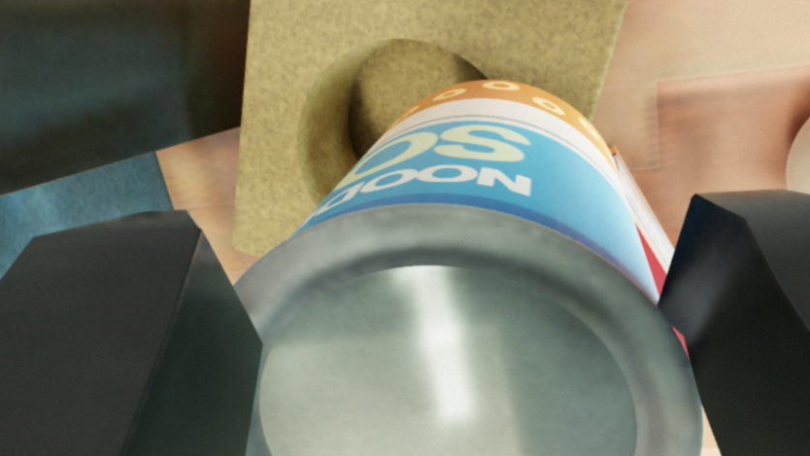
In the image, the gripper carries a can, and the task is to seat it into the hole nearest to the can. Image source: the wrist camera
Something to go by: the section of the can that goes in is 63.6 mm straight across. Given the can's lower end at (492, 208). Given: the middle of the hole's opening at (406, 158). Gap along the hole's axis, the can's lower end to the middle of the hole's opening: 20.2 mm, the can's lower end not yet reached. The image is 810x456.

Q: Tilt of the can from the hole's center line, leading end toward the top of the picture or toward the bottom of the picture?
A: Up
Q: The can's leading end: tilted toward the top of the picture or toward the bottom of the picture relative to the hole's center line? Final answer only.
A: Up
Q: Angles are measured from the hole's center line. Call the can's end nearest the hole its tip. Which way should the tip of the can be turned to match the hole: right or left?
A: Right
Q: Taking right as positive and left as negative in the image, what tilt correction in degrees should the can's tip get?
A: 4.2°
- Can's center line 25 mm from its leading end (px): (483, 252)
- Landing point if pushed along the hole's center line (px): (504, 184)
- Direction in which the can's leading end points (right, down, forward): [0.08, -0.40, 0.91]
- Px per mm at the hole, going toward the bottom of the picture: 3.4
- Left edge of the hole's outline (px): (297, 154)
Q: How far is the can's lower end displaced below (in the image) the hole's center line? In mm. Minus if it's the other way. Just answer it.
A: 6.3
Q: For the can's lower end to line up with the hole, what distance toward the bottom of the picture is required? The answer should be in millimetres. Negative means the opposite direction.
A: -6.3
